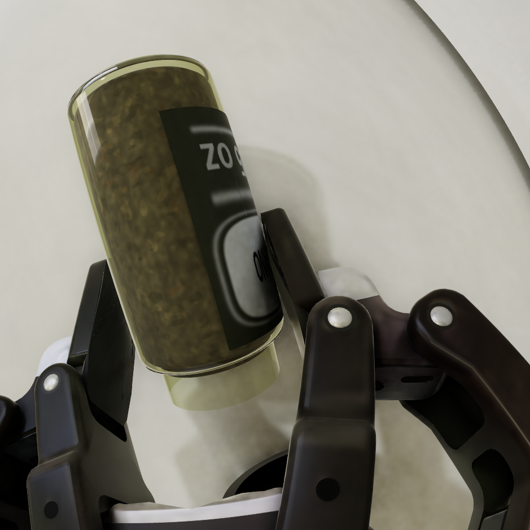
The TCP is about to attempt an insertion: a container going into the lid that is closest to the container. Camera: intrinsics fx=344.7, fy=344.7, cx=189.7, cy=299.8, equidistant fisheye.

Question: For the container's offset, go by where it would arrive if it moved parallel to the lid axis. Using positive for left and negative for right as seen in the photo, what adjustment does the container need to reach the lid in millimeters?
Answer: -4.1 mm
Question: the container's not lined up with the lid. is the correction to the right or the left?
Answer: to the right
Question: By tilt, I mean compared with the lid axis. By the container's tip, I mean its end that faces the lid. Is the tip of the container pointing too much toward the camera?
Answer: No
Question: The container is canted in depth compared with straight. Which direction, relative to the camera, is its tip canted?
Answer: Away from the camera
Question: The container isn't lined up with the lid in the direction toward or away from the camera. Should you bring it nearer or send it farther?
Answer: Nearer
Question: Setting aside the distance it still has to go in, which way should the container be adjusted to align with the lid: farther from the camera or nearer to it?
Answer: Nearer
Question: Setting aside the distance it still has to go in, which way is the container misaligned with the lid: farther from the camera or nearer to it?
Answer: Farther
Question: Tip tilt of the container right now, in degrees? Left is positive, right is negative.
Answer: +9°
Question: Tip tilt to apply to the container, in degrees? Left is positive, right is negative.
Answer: -9°
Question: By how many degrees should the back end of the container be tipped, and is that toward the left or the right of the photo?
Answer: 9°, toward the left.
